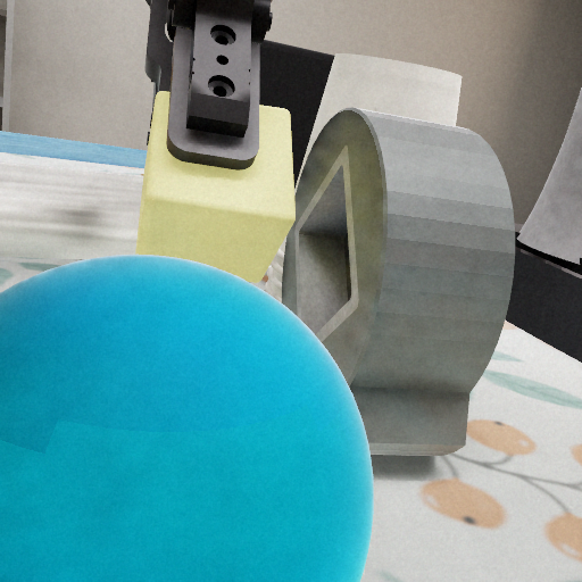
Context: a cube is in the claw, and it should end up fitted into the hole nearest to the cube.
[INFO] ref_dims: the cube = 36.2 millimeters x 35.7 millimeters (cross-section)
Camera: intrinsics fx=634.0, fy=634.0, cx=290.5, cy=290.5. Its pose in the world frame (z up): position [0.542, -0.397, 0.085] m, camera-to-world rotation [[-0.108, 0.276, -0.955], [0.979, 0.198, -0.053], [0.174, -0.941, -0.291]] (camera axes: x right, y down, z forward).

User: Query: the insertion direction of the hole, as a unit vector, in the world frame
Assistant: [-0.34, 0.94, 0.00]
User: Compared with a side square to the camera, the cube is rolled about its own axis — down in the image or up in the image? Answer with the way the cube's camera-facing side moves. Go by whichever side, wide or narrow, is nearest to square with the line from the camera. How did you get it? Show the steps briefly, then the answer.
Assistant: Across its leading end, its midline runs from (273, 148) to (277, 255)
Square to the camera, that would run from (283, 135) to (267, 262)
So it's rolled about 35° up in the image
Answer: Up
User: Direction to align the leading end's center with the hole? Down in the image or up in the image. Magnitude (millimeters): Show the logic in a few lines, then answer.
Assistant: Leading end at (275, 200), hole at (321, 260)
Gap along the axis ≈ 13.0 mm
Pushed straight in, it lands at (319, 206)
Its miss has a component of 53.3 px up in the image
Scale that way ≈ 3.58 px/mm
Offset = 53.3 / 3.58 = 14.9 mm
Answer: Down, 14.9 mm
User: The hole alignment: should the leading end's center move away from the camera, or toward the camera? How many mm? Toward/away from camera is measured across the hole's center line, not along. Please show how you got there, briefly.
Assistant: Leading end at (275, 200), hole at (321, 260)
Gap along the axis ≈ 13.0 mm
Pushed straight in, it lands at (319, 206)
Its miss has a component of 8.9 px away from the camera
Scale that way ≈ 1.1 px/mm
Offset = 8.9 / 1.1 = 8.1 mm
Answer: Toward, 8.1 mm
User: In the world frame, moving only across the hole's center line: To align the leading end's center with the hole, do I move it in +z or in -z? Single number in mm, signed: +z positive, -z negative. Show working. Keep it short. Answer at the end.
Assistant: Move down in the image ≈ 14.9 mm, along [0.19, 0.07, -0.98]
Move away from the camera ≈ -8.2 mm, along [-0.92, -0.33, -0.21]
z: 14.9 × -0.98 + -8.2 × -0.21 = -12.9 mm
Answer: -12.9
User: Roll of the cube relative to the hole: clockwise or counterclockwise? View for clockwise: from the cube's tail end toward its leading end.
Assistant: Counterclockwise
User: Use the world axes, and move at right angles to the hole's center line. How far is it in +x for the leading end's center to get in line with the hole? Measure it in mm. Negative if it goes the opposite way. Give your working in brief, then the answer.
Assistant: Move down in the image ≈ 14.9 mm, along [0.19, 0.07, -0.98]
Move away from the camera ≈ -8.2 mm, along [-0.92, -0.33, -0.21]
x: 14.9 × 0.19 + -8.2 × -0.92 = 10.4 mm
Answer: 10.4
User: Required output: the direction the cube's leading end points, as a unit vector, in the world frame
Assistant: [-0.34, 0.94, 0.00]
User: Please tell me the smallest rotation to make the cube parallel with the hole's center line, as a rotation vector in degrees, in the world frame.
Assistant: [0, 0, 0]
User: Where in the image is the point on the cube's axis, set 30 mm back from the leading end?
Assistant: (167, 185)
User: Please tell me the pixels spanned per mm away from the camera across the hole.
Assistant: 1.2
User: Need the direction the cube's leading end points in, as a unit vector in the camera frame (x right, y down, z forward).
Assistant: [0.96, 0.09, 0.28]
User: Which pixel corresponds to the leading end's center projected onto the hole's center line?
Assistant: (275, 254)
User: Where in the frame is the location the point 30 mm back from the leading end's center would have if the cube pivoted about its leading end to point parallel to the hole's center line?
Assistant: (167, 185)
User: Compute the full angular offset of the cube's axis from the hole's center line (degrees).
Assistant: 0°
